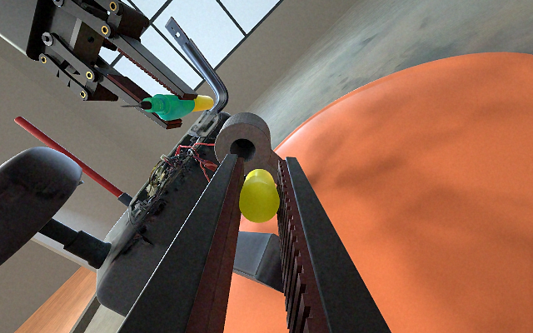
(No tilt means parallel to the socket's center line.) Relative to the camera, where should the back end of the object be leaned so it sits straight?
Away from the camera
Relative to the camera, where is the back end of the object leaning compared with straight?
Toward the camera
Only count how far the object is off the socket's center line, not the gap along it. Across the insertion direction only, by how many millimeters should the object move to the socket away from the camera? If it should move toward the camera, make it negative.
-3.2 mm
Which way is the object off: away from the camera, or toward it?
away
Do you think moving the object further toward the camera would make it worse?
No
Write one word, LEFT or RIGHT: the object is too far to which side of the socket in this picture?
RIGHT
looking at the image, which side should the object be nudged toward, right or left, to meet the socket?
left
